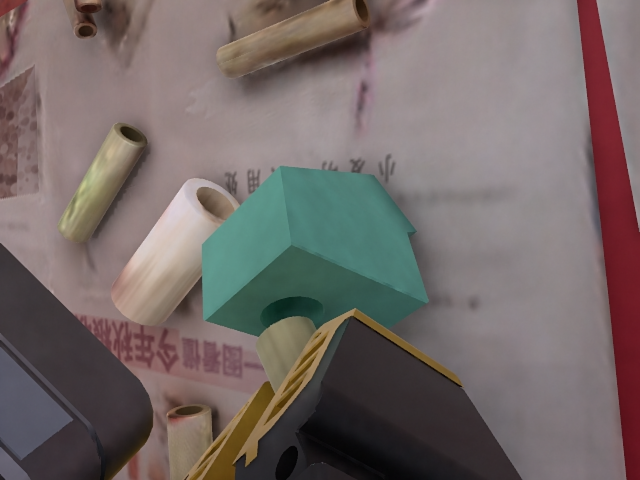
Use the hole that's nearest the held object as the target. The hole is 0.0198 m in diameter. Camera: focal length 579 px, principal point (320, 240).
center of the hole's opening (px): (292, 315)
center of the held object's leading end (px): (284, 335)
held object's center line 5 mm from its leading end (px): (290, 348)
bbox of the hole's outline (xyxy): [260, 296, 324, 332]
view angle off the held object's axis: 60°
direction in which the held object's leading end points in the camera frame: [-0.41, -0.68, 0.60]
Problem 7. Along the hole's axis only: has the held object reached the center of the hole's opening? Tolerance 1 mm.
no
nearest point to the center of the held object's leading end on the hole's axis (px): (295, 333)
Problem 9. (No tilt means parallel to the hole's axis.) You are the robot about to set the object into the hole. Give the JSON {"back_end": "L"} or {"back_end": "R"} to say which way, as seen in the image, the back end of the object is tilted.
{"back_end": "R"}
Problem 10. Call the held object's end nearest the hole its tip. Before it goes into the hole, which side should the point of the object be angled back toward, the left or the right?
It should be angled back toward the right.
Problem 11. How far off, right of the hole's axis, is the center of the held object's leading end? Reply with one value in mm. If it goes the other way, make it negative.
-3.2
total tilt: 16°
